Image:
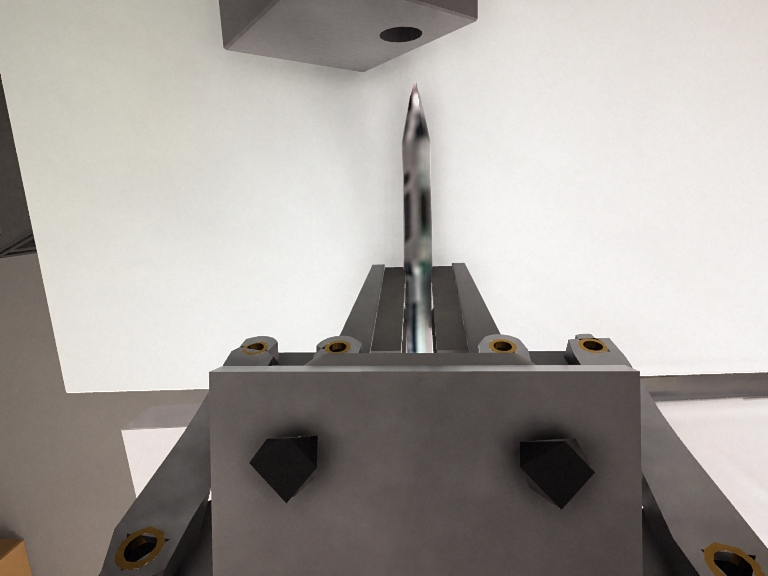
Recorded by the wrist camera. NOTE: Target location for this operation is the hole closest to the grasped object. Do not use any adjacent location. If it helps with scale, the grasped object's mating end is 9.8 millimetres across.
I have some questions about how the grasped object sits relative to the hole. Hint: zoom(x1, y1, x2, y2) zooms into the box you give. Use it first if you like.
zoom(270, 0, 510, 240)
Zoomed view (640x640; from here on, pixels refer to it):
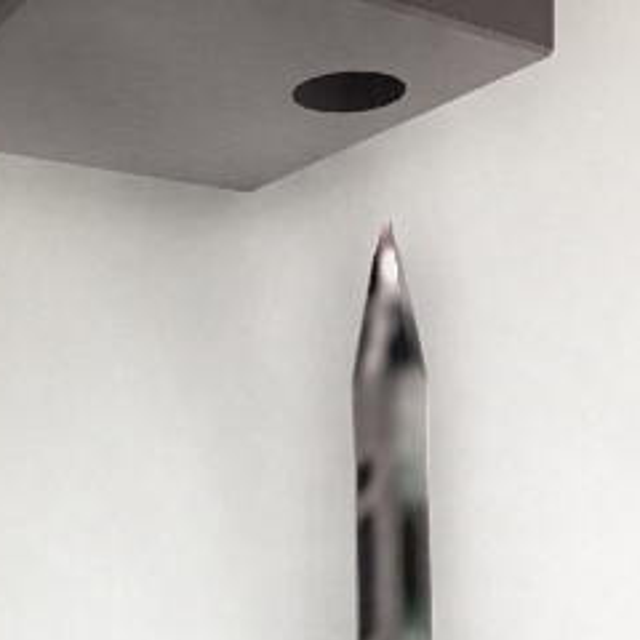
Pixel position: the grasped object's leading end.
(386, 221)
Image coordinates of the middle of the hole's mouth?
(349, 93)
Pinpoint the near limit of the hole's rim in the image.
(347, 70)
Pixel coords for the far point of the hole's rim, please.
(350, 113)
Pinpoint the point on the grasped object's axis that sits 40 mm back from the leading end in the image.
(391, 550)
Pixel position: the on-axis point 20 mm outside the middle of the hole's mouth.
(354, 288)
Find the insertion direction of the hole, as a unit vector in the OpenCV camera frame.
[-0.04, -0.98, -0.19]
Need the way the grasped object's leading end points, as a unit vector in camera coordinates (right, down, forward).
[-0.03, -0.98, -0.19]
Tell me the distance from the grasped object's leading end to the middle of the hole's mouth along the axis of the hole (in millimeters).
9.1 mm
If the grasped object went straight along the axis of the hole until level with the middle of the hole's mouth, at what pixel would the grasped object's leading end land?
(384, 141)
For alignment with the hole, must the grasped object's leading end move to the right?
No
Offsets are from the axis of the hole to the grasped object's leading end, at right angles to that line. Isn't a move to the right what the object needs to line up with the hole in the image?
No
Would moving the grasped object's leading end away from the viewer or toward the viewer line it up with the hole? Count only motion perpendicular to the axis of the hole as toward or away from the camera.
Toward
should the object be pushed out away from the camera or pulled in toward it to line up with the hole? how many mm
pulled in toward the camera, 17.0 mm
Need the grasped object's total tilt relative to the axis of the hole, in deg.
1 deg
